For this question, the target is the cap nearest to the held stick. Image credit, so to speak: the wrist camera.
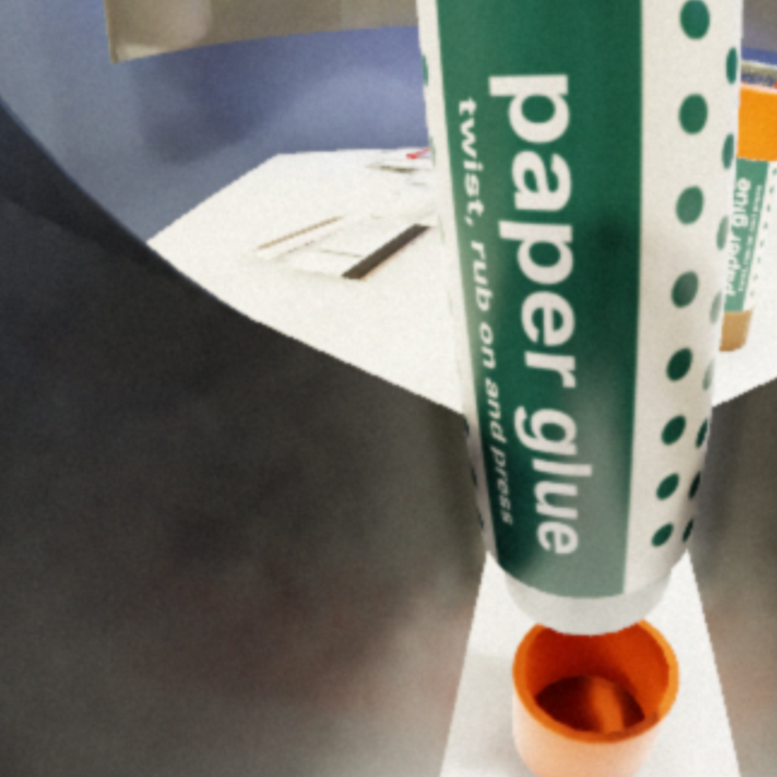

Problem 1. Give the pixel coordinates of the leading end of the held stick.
[587, 566]

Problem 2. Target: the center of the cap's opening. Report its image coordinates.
[597, 668]

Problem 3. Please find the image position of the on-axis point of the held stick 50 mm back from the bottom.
[584, 209]

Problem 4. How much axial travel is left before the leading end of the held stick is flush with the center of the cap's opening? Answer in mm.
25.9 mm

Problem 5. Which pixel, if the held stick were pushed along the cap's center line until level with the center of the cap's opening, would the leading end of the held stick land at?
[574, 662]

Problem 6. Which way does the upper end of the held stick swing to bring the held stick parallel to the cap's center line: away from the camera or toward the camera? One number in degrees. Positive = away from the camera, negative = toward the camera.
+1.0

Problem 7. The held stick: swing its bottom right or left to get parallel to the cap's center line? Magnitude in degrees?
Left, 4.5°

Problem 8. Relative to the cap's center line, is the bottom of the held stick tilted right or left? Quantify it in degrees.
Right, 4.5°

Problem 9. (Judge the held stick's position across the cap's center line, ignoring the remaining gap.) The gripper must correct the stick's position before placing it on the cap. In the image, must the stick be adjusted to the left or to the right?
To the right

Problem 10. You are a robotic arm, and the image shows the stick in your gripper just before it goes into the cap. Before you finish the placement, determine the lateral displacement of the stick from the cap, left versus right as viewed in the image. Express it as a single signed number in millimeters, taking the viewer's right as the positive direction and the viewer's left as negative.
-4.0 mm
